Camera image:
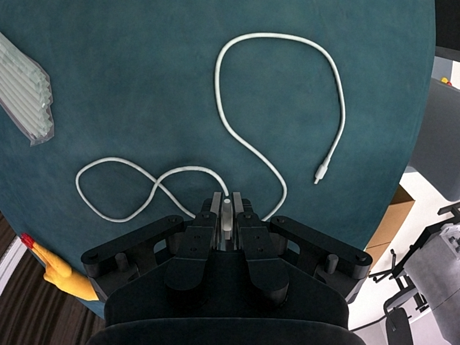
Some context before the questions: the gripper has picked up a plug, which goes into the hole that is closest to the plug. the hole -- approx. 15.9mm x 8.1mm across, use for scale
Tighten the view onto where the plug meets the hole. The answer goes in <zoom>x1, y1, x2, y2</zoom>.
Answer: <zoom>200, 180, 300, 280</zoom>
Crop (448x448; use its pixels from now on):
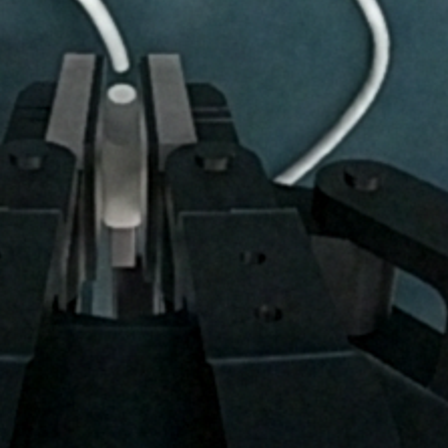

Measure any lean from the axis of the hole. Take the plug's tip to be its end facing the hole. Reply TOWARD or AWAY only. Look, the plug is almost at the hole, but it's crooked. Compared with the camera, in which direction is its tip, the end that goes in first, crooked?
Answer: AWAY

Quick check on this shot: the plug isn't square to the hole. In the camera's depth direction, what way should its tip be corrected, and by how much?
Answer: Toward the camera, 5°

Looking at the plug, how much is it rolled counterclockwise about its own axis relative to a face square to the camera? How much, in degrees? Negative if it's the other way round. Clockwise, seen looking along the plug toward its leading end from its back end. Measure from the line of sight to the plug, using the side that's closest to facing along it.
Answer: +2
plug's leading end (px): x=121, y=238
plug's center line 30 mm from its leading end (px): x=121, y=124
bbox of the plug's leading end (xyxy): [108, 212, 135, 266]
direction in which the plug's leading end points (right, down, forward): [-0.01, 0.80, 0.61]
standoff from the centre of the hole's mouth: 14.3 mm
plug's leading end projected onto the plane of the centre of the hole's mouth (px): x=122, y=287
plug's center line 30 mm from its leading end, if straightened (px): x=119, y=114
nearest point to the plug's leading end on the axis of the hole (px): x=135, y=239
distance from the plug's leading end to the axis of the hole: 2.5 mm
